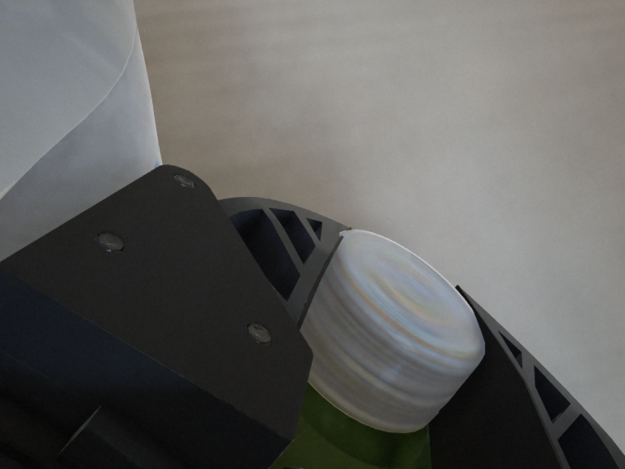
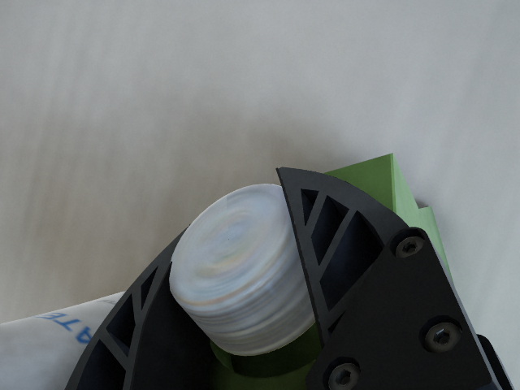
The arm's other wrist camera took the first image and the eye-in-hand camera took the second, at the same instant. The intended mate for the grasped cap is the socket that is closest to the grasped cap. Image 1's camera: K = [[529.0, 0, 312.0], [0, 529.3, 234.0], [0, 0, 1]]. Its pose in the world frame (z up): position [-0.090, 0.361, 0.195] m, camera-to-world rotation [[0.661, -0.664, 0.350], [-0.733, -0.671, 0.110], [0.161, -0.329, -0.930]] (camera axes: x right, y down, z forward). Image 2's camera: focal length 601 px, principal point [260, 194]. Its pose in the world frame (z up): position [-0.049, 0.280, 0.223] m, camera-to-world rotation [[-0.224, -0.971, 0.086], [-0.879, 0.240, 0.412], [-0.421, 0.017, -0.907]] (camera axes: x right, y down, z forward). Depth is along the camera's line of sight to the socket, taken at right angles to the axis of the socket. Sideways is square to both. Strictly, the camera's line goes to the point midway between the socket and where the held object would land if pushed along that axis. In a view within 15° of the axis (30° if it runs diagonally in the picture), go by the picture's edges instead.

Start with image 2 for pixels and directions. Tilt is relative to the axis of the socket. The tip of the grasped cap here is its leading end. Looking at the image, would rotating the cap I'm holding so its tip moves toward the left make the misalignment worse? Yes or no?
No

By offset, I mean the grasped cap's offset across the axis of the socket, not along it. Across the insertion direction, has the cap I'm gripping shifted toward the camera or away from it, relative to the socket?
It has shifted away from the camera.

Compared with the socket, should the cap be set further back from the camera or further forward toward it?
Further forward

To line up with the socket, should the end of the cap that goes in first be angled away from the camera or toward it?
away
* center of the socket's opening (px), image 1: [349, 371]
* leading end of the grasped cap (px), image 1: [356, 353]
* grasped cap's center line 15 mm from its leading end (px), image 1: [396, 306]
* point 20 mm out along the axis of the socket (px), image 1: [408, 312]
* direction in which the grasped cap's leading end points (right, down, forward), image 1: [-0.52, 0.75, 0.40]
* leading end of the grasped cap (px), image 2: [272, 287]
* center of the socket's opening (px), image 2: [280, 300]
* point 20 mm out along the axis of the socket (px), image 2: [245, 253]
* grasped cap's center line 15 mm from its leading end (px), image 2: [241, 253]
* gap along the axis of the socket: 0.3 cm
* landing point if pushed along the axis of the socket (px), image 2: [277, 294]
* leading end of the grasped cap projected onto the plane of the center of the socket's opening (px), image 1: [347, 362]

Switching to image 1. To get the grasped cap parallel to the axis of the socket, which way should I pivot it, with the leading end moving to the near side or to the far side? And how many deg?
0.4 deg to the near side
